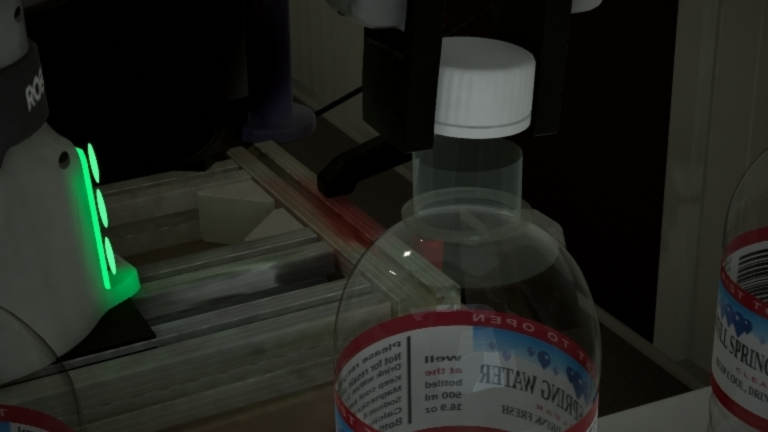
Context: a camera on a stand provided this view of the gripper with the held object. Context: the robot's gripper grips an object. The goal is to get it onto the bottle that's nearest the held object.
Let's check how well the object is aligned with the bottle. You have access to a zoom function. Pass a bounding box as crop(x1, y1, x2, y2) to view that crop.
crop(340, 40, 640, 340)
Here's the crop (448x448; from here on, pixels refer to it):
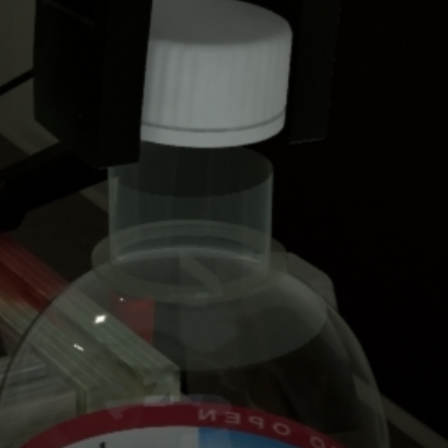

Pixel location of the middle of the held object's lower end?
x=189, y=114

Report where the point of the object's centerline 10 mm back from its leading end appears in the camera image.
x=194, y=49

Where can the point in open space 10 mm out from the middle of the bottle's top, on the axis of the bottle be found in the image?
x=189, y=191

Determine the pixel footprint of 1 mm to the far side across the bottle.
2.6

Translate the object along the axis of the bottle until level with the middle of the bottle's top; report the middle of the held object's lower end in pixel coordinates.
x=188, y=242

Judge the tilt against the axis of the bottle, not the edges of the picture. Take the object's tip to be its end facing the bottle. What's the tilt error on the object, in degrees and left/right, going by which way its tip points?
4.2° left

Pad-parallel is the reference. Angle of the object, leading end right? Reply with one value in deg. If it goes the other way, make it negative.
-0.2

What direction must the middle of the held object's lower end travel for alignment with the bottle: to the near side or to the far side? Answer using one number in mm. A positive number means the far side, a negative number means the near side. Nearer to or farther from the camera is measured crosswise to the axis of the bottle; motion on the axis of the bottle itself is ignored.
-4.6

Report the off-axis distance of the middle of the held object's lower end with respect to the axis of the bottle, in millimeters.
4.6
